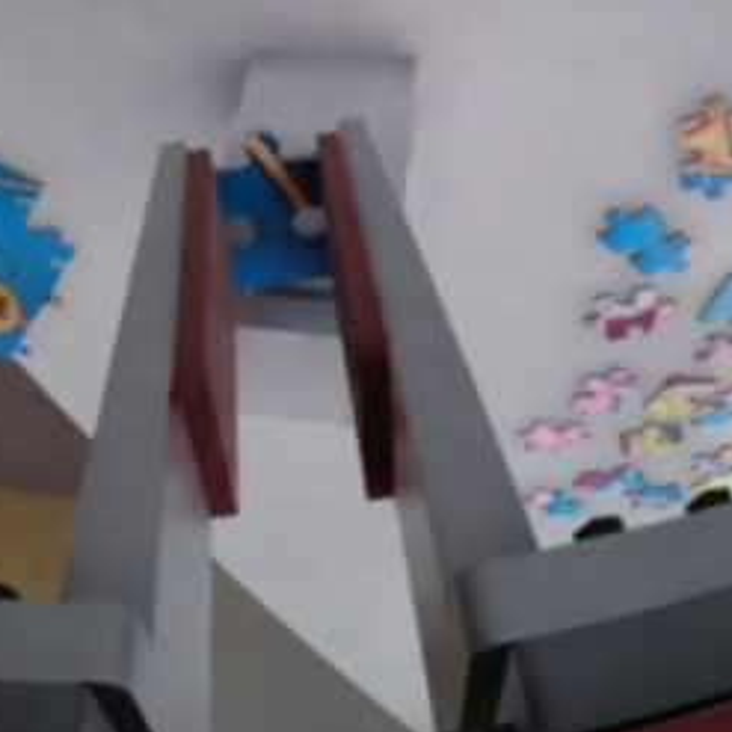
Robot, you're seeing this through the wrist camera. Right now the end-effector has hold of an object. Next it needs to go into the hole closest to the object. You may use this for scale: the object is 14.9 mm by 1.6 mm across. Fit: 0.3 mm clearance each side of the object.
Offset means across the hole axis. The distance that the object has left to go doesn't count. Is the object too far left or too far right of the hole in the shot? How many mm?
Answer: Left, 2 mm
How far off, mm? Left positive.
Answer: 2 mm
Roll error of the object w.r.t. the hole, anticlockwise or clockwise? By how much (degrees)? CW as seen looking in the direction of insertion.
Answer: 15 degrees anticlockwise
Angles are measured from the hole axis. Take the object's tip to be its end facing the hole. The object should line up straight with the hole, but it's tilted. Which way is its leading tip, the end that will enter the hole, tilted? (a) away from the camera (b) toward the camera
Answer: b
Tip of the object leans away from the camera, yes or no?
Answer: No
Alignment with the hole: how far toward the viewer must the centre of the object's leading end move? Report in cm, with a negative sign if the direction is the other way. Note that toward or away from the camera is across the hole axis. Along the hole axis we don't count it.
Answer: 0.0
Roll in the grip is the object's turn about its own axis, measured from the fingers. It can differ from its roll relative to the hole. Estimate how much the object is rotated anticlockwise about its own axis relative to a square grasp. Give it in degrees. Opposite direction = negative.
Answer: 0
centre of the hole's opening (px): (300, 292)
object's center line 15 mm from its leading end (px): (269, 194)
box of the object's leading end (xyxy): [229, 269, 335, 290]
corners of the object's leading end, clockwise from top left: (229, 283), (334, 269), (335, 276), (229, 290)
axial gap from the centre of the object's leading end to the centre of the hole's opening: 0.4 cm
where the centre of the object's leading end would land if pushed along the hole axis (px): (284, 295)
